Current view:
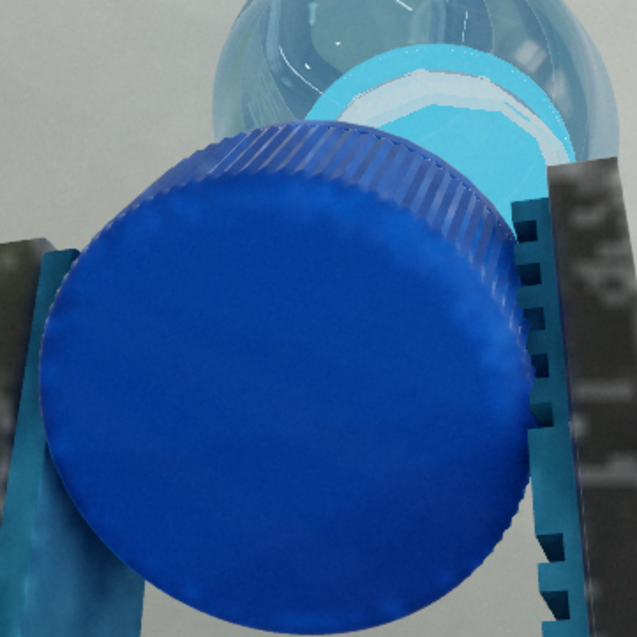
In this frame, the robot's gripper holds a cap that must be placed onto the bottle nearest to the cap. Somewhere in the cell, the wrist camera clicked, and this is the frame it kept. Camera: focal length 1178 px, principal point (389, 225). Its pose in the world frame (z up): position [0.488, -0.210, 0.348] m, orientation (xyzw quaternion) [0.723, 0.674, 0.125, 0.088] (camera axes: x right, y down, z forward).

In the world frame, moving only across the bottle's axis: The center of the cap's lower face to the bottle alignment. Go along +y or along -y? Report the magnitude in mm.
15.4 mm +y
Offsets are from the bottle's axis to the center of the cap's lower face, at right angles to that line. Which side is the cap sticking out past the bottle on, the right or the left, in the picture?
left
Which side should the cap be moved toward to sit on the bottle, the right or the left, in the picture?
right
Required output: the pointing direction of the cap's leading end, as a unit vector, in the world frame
[0.00, 0.22, -0.98]
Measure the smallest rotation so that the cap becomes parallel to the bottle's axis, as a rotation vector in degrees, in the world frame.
[-13, 0, 0]
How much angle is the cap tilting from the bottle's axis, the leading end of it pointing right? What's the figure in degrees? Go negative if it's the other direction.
13
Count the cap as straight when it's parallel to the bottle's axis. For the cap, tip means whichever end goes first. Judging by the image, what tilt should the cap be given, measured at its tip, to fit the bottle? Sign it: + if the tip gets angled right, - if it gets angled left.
-13°
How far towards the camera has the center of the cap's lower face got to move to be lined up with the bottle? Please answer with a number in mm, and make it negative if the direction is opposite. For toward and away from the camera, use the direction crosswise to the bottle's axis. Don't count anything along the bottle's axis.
-5.3
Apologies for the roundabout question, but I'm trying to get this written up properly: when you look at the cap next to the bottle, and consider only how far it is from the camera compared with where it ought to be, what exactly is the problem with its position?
It's too close to the camera
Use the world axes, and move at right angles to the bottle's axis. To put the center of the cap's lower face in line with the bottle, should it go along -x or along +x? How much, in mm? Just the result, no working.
3.4 mm +x
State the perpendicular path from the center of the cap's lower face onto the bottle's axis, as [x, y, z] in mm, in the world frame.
[3.4, 15.4, 0.0]
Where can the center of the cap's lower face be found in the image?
(327, 326)
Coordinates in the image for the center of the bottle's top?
(448, 232)
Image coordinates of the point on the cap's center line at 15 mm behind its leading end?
(290, 395)
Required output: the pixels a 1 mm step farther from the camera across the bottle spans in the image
7.5
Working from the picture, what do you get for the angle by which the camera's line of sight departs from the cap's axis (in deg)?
26
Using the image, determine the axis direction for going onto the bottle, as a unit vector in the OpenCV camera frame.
[-0.06, -0.29, 0.95]
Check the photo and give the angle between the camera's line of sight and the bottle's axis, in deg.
19
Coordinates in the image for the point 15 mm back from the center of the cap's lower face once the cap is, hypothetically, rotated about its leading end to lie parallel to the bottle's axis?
(330, 394)
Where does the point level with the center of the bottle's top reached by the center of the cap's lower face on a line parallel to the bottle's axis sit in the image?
(324, 216)
